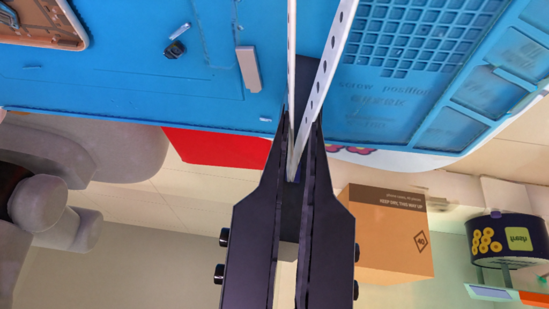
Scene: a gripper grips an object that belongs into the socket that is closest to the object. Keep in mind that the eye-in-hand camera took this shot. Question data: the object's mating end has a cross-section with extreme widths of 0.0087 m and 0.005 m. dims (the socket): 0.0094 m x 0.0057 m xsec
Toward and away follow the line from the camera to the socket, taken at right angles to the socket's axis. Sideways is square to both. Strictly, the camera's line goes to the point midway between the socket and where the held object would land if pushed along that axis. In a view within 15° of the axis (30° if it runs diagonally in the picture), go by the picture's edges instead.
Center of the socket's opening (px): (293, 171)
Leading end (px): (289, 174)
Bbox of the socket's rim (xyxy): [286, 161, 299, 181]
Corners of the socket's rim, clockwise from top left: (288, 161), (299, 163), (298, 181), (286, 179)
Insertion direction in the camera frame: [-0.14, 0.45, 0.88]
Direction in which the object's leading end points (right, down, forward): [-0.04, 0.49, 0.87]
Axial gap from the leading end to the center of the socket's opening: 3.4 mm
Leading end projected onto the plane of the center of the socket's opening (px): (288, 177)
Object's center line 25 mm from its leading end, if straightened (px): (301, 148)
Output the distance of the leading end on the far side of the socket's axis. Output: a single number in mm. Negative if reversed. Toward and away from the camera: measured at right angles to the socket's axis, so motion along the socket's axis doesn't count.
-4.0
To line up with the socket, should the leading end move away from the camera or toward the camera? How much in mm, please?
Away, 4.0 mm
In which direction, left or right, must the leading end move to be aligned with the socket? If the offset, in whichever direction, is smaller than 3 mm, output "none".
none
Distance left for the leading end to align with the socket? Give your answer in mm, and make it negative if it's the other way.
-0.7
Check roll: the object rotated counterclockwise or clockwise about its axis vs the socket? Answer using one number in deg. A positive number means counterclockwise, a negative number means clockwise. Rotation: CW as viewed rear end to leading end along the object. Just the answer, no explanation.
9
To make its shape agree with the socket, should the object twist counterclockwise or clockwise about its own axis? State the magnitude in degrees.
Clockwise, 9°
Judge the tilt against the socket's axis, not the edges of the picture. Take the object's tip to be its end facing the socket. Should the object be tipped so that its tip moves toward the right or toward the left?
Its tip should move toward the left.
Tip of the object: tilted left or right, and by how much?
Right by 6°
